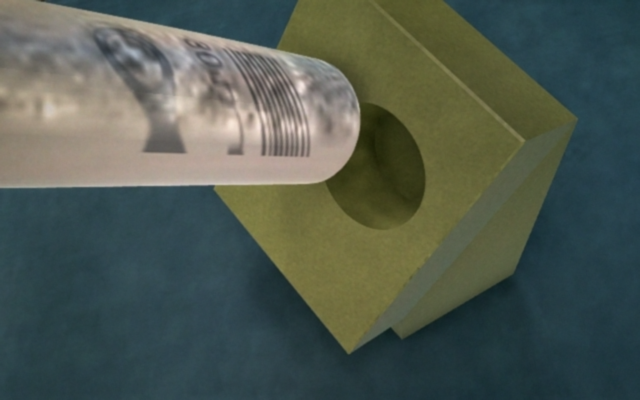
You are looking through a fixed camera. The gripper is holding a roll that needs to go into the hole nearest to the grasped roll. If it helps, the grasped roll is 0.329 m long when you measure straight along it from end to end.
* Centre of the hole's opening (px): (369, 168)
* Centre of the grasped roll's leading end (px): (315, 122)
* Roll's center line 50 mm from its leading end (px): (171, 107)
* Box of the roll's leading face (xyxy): [273, 61, 362, 182]
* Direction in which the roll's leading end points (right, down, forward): [0.66, -0.02, 0.75]
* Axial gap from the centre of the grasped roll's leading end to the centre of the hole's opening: 6.4 mm
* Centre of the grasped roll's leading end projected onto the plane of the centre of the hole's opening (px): (329, 118)

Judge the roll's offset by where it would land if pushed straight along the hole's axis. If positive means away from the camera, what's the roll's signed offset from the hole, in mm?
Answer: +9.2 mm

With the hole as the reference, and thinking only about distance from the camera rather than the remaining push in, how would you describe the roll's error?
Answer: Further from the camera than the target

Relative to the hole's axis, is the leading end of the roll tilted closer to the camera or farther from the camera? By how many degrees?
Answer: Farther, 5 degrees

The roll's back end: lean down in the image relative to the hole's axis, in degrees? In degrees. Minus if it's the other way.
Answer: -13

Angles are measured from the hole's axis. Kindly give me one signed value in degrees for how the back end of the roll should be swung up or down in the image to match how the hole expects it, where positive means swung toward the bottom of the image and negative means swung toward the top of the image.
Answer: +13°
